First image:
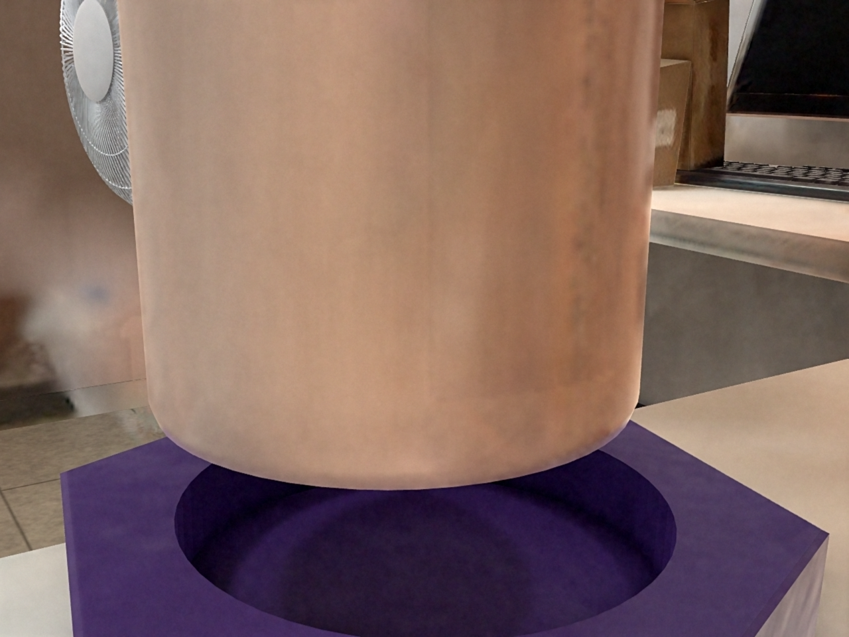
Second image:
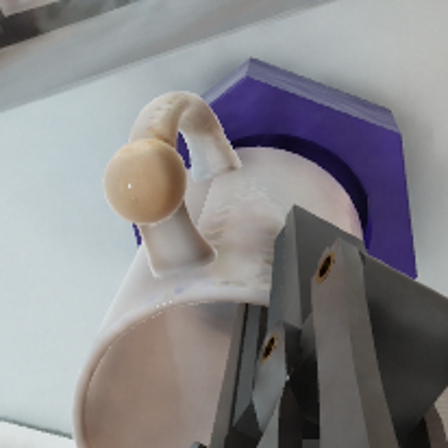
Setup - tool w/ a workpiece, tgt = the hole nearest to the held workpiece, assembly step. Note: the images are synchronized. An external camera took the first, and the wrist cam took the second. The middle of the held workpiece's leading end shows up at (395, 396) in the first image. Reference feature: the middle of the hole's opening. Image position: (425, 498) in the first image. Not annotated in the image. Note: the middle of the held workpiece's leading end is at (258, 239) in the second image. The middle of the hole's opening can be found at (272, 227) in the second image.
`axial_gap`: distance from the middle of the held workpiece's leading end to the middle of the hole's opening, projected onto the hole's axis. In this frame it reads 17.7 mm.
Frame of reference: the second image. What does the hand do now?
Move the workpiece 5 mm right and 4 mm farther from the camera. Then slide it straight in.
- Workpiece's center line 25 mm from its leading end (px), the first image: (394, 255)
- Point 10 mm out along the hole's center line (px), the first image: (427, 445)
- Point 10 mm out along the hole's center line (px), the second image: (271, 239)
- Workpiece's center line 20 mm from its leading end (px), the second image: (254, 266)
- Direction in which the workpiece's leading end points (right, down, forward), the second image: [0.02, -0.26, 0.97]
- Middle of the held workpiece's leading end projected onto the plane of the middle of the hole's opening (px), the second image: (261, 218)
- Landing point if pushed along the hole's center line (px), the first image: (394, 490)
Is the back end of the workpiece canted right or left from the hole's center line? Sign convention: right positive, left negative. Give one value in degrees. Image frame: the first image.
-1
